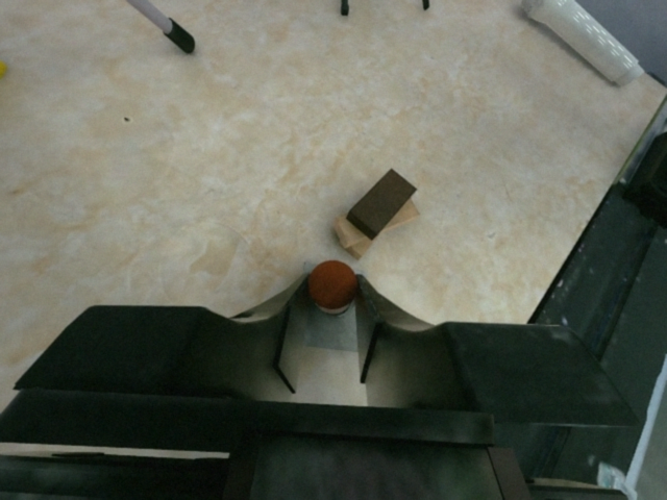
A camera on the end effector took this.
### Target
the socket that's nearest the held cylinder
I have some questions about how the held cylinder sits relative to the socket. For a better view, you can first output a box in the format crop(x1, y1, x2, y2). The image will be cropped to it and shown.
crop(290, 230, 400, 340)
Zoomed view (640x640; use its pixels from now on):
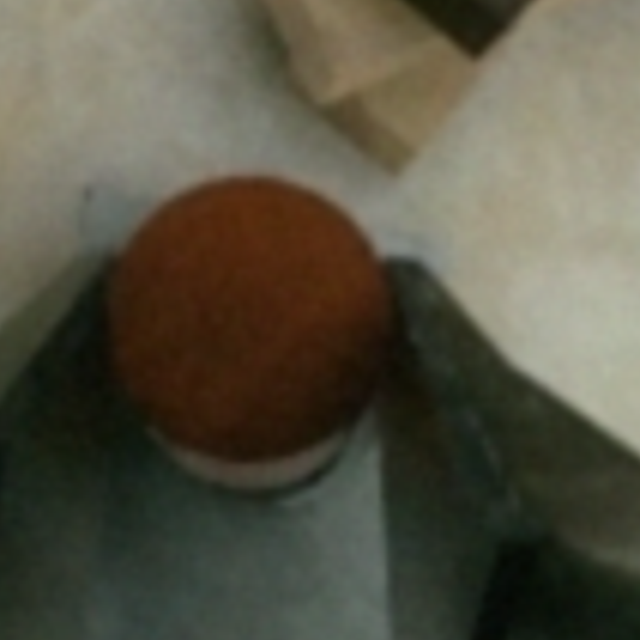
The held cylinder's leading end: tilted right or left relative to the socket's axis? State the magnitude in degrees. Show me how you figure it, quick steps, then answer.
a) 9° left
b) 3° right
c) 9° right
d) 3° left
Leading end at (252, 364)
20 mm back along its center line: (249, 330)
If it were straight, that would be at (279, 344)
The difference has a component of 29.4 px left
At about 9.02 px/mm, that's 29.4 / 9.02 = 3.3 mm
Its rear end leans asin(3.3 / 20) = 9° that way, so its leading end points right
Final answer: c
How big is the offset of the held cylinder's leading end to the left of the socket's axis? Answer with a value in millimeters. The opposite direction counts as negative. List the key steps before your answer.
Leading end at (252, 364), socket at (274, 381)
Gap along the axis ≈ 8.7 mm
Pushed straight in, it lands at (242, 371)
Its miss has a component of 32.1 px left
Scale that way ≈ 7.52 px/mm
Offset = 32.1 / 7.52 = 4.3 mm
Final answer: 4.3
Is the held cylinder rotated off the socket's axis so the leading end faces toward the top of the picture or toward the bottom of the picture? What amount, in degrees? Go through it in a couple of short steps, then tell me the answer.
Leading end at (252, 364)
20 mm back along its center line: (249, 330)
If it were straight, that would be at (279, 344)
The difference has a component of 13.4 px toward the top of the picture
At about 9.29 px/mm, that's 13.4 / 9.29 = 1.4 mm
Its rear end leans asin(1.4 / 20) = 4° that way, so its leading end points toward the bottom of the picture
Final answer: Down, 4°
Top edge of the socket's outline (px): (273, 263)
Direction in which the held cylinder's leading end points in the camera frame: [0.01, 0.37, 0.93]
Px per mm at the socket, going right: 7.5
